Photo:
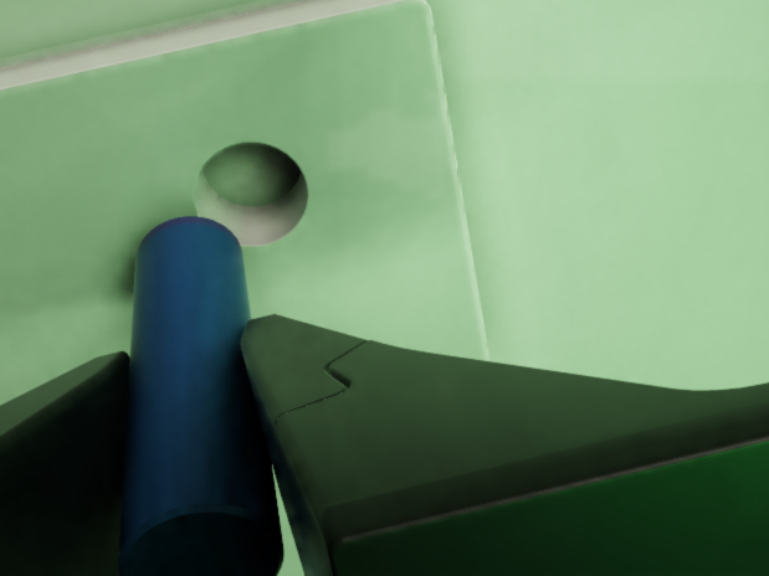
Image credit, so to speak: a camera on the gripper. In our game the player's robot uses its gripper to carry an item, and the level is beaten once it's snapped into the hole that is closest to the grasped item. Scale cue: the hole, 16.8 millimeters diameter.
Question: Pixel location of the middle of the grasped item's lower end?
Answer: [189, 259]

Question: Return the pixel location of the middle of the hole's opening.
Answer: [250, 195]

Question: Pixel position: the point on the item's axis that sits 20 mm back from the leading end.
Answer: [192, 352]

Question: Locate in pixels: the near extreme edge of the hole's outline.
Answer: [257, 143]

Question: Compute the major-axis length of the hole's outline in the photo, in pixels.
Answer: 112

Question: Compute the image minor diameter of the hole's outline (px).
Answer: 102

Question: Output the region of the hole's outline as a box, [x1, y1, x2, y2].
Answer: [194, 143, 306, 246]

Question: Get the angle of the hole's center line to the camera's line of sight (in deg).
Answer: 25

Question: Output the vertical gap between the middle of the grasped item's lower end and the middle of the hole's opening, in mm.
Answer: 2.2

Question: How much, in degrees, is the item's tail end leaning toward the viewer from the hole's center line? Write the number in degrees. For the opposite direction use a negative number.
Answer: -6

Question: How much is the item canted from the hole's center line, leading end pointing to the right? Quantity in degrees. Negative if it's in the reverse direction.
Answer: -7

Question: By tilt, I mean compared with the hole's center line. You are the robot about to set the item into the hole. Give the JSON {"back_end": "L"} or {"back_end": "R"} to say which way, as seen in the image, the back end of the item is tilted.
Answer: {"back_end": "R"}

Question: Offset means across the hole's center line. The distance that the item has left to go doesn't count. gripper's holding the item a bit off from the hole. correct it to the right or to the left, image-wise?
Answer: to the right

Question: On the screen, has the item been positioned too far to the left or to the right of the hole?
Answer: It has been positioned too far to the left.

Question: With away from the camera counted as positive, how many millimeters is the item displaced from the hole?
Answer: 10.5 mm

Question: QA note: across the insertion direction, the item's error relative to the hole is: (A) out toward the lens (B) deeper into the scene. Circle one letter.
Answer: B

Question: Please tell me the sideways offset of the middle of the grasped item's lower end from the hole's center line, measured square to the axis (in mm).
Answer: 13.3
